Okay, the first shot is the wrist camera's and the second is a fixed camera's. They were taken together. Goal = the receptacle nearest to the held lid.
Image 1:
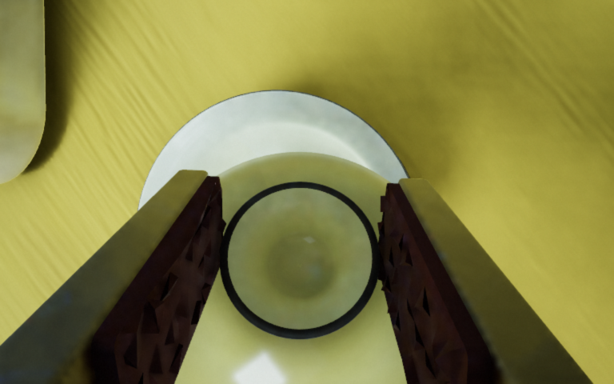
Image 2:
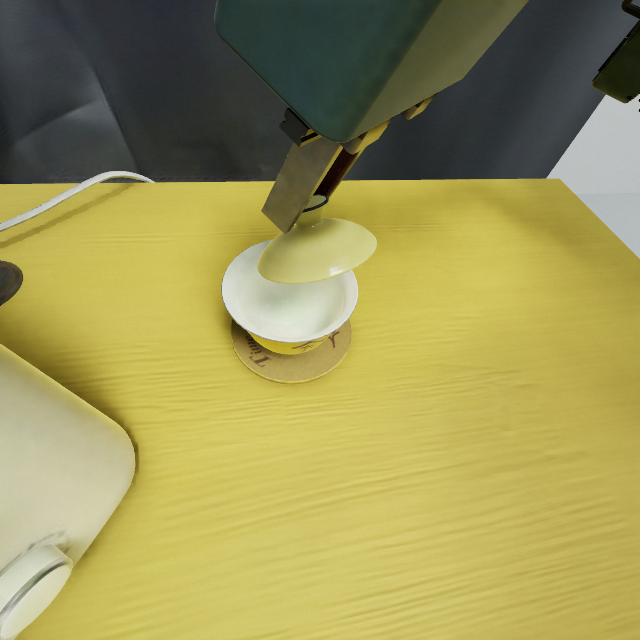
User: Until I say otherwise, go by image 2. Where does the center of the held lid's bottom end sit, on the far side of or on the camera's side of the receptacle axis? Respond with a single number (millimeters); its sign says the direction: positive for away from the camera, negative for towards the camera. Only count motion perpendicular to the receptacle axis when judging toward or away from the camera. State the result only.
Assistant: +6.5
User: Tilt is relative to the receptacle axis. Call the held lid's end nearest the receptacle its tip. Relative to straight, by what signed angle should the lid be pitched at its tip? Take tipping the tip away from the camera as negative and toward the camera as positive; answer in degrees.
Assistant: -20°
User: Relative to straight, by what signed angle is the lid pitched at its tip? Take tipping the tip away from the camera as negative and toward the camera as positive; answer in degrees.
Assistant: +20°
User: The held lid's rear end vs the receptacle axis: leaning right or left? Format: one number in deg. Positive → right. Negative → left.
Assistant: -17
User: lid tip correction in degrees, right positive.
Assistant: -17
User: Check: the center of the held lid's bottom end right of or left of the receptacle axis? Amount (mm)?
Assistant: 14.4 mm right
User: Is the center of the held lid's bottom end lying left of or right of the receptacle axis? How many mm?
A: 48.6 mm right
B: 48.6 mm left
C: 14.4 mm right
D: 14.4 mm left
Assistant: C
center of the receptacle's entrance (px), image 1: (271, 235)
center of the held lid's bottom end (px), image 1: (299, 287)
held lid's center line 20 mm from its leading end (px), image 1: (299, 268)
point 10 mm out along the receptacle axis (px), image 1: (263, 239)
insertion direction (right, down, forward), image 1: [0.14, 0.00, 0.99]
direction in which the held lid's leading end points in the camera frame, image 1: [-0.02, 0.41, 0.91]
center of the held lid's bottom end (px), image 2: (316, 253)
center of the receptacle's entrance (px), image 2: (291, 284)
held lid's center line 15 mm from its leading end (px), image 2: (310, 230)
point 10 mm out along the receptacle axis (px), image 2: (291, 273)
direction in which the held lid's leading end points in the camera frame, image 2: [0.21, 0.79, 0.57]
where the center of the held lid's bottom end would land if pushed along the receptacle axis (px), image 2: (313, 278)
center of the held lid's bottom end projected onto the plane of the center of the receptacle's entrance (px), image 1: (311, 268)
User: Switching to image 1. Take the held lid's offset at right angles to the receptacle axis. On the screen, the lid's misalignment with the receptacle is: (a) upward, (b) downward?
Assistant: (b) downward
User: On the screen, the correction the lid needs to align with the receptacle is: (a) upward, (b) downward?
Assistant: (a) upward
